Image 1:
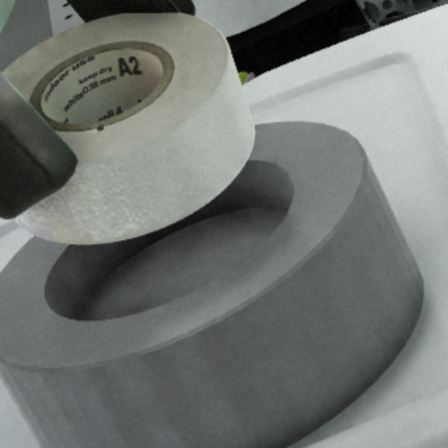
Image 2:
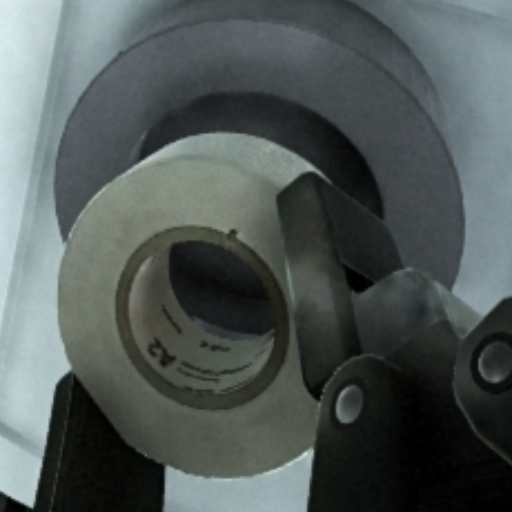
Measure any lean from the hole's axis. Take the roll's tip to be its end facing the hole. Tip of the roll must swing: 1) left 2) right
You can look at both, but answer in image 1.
2
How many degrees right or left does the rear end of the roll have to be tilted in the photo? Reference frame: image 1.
5.9° left.
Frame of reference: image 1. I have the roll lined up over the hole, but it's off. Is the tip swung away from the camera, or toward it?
Away from the camera.
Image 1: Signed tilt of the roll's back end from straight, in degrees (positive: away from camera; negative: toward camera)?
-11.4°
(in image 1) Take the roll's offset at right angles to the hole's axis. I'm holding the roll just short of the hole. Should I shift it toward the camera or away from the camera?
I should shift it toward the camera.
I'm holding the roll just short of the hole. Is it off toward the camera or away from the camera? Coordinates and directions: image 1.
It's off away from the camera.
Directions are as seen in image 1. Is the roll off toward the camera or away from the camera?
away from the camera
